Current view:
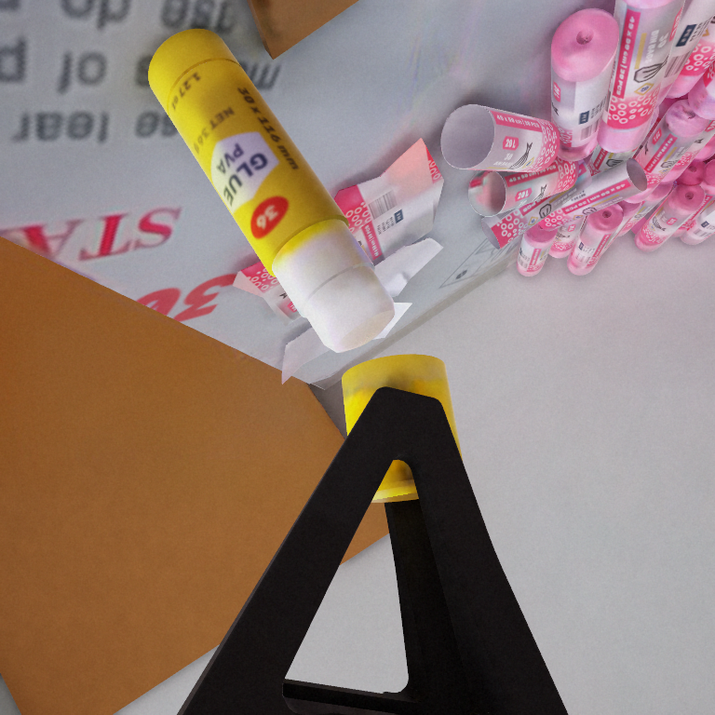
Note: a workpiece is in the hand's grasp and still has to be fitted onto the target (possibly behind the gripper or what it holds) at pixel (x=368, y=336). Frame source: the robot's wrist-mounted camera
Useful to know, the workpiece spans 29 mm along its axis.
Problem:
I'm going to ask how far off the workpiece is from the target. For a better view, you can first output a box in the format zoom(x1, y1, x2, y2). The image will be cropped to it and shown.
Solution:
zoom(250, 230, 510, 490)
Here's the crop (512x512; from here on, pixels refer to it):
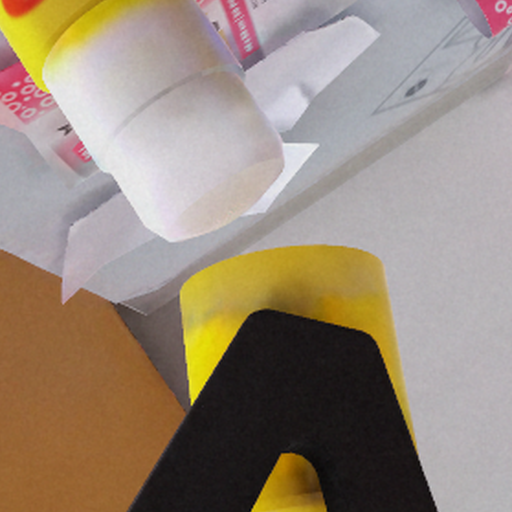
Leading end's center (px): (282, 284)
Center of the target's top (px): (233, 210)
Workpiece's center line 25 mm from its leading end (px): (310, 484)
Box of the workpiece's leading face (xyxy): [180, 244, 384, 318]
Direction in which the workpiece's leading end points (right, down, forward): [-0.11, -0.92, 0.37]
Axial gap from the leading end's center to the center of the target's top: 11.5 mm
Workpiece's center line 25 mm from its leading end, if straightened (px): (396, 455)
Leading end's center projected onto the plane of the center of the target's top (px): (232, 210)

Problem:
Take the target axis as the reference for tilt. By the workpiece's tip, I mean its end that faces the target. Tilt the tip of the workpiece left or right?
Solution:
Left

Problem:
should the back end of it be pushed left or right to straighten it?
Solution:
right

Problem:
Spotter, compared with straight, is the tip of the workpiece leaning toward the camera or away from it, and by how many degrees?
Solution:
Away from the camera, 12°

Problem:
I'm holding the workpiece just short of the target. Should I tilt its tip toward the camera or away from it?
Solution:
Toward the camera.
